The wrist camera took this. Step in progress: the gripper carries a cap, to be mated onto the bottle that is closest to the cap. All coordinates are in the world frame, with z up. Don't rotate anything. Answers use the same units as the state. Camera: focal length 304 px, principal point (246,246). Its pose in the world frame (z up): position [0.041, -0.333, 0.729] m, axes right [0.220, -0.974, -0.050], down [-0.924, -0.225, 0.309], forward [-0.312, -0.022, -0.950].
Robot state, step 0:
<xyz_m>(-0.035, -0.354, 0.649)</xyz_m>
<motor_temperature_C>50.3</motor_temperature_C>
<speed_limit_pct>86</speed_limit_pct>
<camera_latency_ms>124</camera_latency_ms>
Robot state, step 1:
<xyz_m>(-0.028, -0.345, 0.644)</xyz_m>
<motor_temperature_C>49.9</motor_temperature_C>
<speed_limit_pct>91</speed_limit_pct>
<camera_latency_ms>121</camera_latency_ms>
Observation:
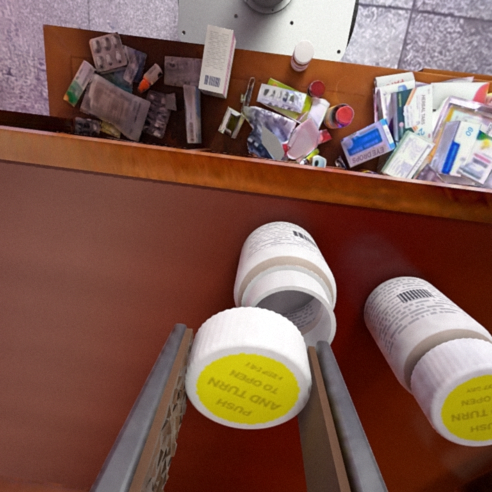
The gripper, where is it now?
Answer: (-0.028, -0.345, 0.644)
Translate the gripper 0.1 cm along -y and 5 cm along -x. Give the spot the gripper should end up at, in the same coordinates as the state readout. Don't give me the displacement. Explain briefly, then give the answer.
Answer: Now at (-0.028, -0.345, 0.644)
Move by (-0.050, -0.001, 0.000)
x: -0.028 - 0.050 = -0.078
y: -0.345 - 0.001 = -0.346
z: 0.644 + 0.000 = 0.644
Answer: (-0.078, -0.346, 0.644)
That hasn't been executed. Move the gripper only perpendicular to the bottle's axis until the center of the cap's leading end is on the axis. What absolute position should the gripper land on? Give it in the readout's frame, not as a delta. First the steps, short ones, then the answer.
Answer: Now at (-0.028, -0.345, 0.644)
Move by (0.010, -0.012, 0.000)
x: -0.028 + 0.010 = -0.018
y: -0.345 - 0.012 = -0.357
z: 0.644 + 0.000 = 0.644
Answer: (-0.018, -0.357, 0.644)
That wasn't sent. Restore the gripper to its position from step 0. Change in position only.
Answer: (-0.007, -0.009, 0.005)
